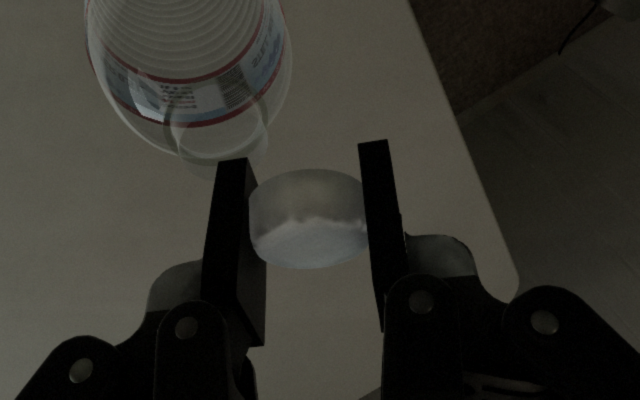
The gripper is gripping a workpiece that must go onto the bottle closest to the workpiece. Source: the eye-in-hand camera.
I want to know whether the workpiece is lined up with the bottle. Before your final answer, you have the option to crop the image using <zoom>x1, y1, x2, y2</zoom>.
<zoom>130, 30, 420, 320</zoom>
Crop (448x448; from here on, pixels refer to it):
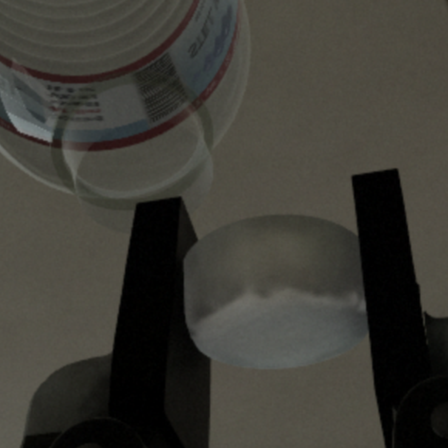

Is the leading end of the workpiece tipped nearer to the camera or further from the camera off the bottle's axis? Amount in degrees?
13° nearer

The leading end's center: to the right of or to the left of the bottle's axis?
right

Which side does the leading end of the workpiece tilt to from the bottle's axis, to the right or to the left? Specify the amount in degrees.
17° right

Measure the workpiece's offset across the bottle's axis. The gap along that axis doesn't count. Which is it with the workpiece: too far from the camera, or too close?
Too far from the camera, 7.6 mm.

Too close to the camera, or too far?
Too far.

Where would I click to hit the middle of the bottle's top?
[146, 180]

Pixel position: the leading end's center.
[276, 265]

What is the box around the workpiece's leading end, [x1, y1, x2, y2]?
[181, 212, 369, 308]

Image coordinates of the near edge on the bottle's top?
[121, 125]

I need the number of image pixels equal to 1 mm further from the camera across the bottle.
5.0

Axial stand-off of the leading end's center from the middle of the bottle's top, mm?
21.2 mm

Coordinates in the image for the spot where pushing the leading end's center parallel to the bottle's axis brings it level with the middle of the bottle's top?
[238, 183]

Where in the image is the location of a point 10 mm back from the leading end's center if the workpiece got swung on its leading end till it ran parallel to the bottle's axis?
[297, 311]

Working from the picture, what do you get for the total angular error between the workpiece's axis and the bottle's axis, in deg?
21
